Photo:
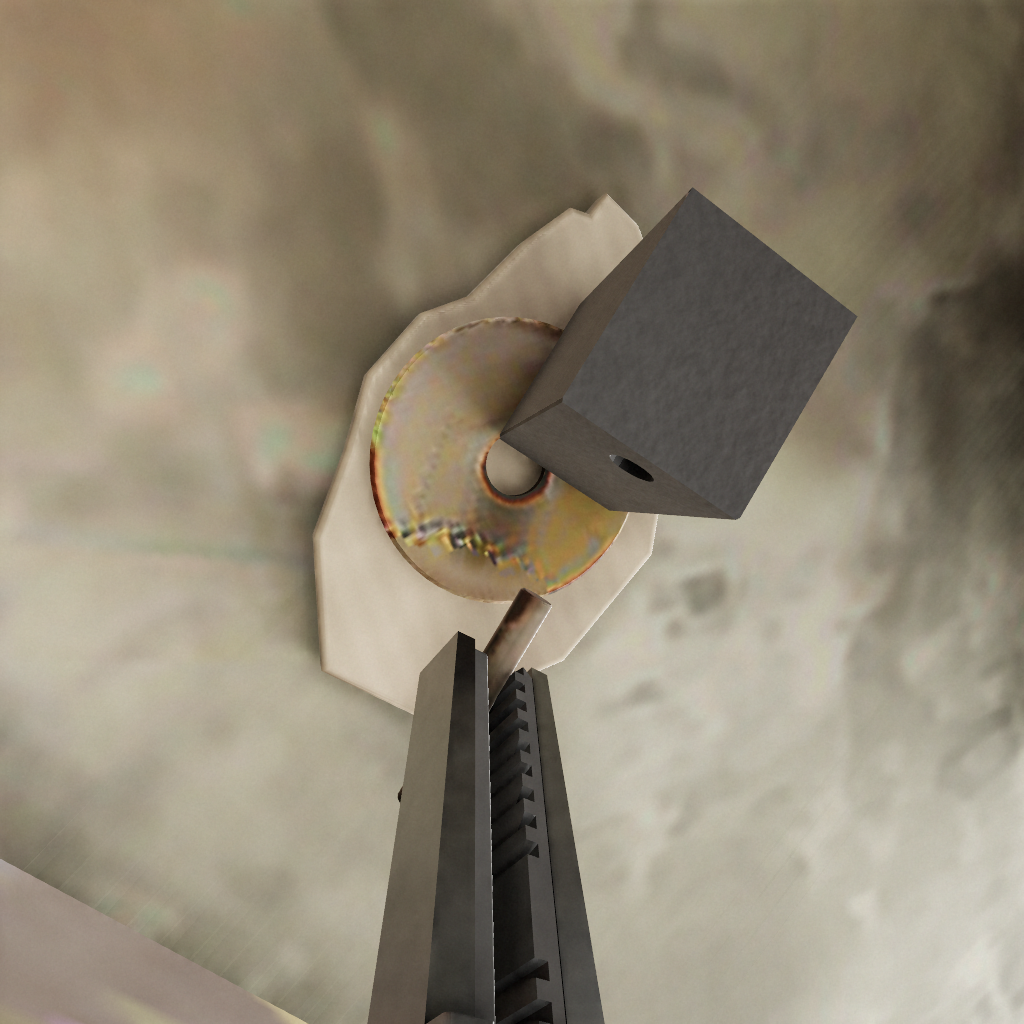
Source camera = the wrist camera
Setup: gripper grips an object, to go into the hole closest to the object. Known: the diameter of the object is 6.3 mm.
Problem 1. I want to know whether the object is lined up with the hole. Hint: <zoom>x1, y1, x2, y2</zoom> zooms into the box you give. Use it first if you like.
<zoom>480, 430, 810, 760</zoom>
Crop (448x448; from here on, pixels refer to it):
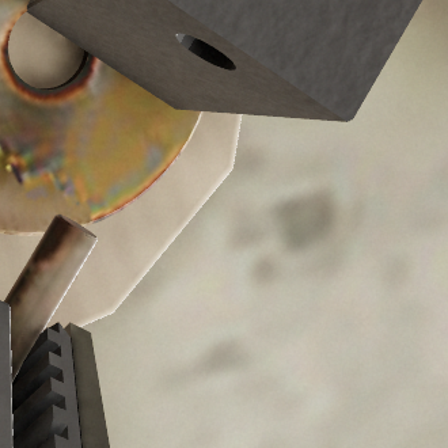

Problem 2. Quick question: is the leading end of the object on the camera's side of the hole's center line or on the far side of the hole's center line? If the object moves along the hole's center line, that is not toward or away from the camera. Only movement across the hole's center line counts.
Far side

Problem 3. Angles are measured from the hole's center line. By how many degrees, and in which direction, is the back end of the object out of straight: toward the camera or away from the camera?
5°, away from the camera
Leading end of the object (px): (77, 225)
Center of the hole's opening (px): (205, 51)
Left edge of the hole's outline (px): (175, 34)
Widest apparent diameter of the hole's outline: 69 px
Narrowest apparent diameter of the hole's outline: 16 px
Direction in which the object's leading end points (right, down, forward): [0.51, -0.86, -0.01]
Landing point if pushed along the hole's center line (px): (184, 49)
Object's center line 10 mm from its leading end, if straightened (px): (37, 291)
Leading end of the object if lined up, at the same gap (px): (94, 236)
